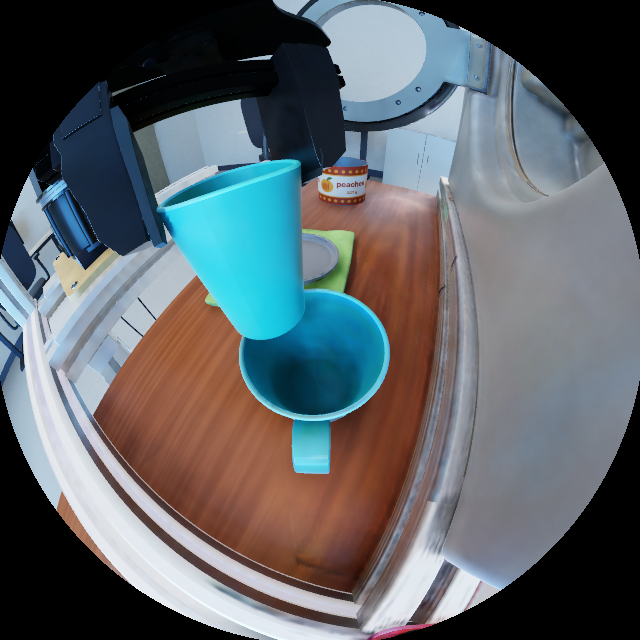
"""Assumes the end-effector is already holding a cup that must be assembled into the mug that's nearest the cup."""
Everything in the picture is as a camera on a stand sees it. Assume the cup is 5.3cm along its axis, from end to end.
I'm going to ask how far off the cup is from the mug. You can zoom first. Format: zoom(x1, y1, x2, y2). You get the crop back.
zoom(90, 80, 460, 450)
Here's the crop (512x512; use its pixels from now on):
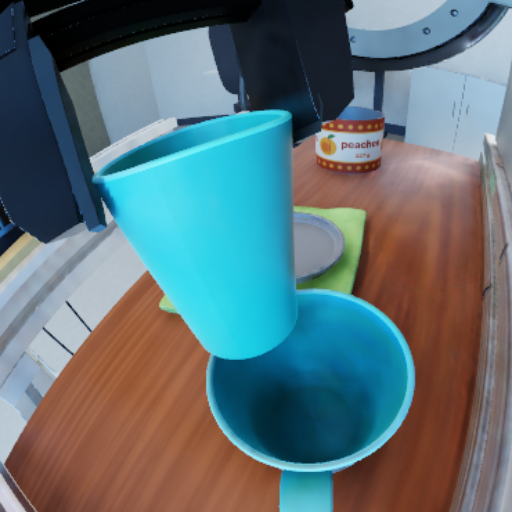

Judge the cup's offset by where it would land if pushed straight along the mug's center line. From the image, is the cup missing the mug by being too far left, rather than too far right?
Yes

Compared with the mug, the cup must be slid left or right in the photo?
Right

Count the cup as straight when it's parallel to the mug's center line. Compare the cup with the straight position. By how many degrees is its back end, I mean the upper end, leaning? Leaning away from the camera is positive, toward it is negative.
+6°

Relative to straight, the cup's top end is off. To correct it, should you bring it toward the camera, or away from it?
toward

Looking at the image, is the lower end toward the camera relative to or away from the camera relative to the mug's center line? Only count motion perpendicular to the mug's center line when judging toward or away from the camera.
away

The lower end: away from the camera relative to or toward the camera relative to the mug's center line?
away

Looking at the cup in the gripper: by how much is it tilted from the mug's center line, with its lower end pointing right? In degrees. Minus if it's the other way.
3

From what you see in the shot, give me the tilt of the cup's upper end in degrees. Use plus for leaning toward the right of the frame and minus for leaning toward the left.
-3°
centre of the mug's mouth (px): [309, 363]
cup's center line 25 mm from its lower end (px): [222, 247]
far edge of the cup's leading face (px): [244, 289]
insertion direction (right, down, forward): [0.02, 0.60, 0.80]
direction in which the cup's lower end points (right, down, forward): [0.10, 0.67, 0.73]
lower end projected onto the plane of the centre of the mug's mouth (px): [250, 328]
